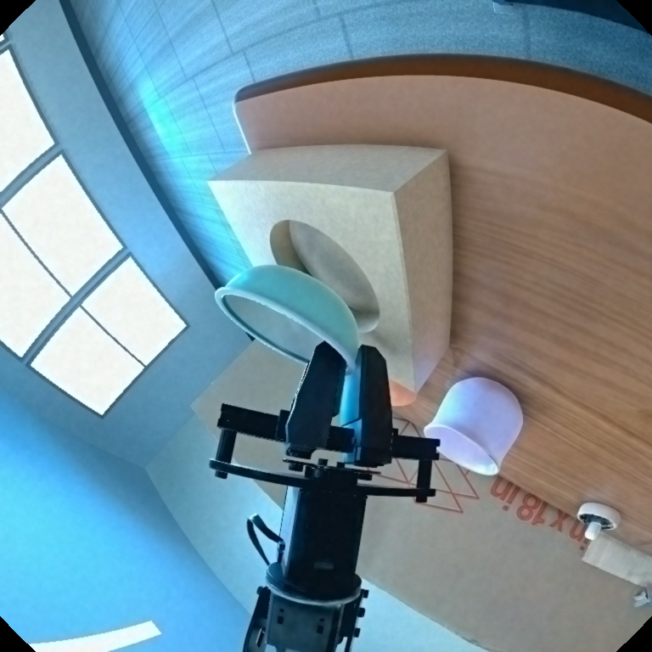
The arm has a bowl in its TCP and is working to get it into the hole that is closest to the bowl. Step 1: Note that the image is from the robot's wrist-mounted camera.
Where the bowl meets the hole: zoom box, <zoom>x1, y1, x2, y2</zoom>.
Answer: <zoom>200, 160, 410, 370</zoom>
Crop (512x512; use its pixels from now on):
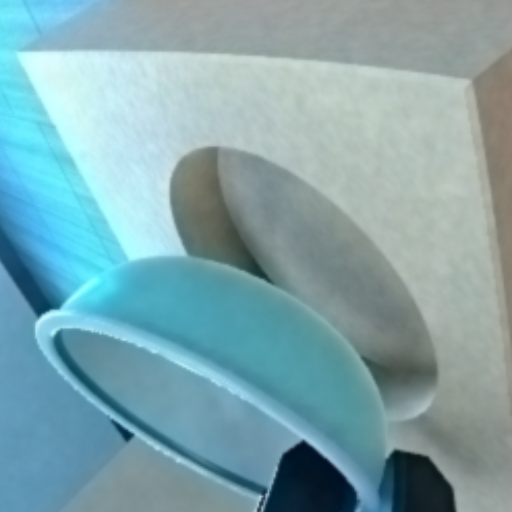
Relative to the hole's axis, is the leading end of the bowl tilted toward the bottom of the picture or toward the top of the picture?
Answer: up
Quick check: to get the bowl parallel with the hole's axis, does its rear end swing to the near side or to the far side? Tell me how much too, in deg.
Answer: far side, 2°
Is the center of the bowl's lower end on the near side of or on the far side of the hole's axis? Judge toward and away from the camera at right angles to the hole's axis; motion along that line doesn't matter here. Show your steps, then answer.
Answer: Leading end at (259, 329), hole at (292, 294)
Gap along the axis ≈ 8.6 mm
Pushed straight in, it lands at (288, 301)
Its miss has a component of 7.5 px to the far side
Scale that way ≈ 2.16 px/mm
Offset = 7.5 / 2.16 = 3.5 mm
Final answer: far side
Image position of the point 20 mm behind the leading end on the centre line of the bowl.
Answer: (209, 415)
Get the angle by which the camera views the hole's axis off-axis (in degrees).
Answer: 65°
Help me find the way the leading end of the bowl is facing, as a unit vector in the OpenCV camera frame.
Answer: [0.44, -0.84, 0.33]
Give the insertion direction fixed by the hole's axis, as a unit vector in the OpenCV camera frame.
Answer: [0.64, -0.68, 0.34]
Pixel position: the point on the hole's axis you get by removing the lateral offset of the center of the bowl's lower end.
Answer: (262, 322)
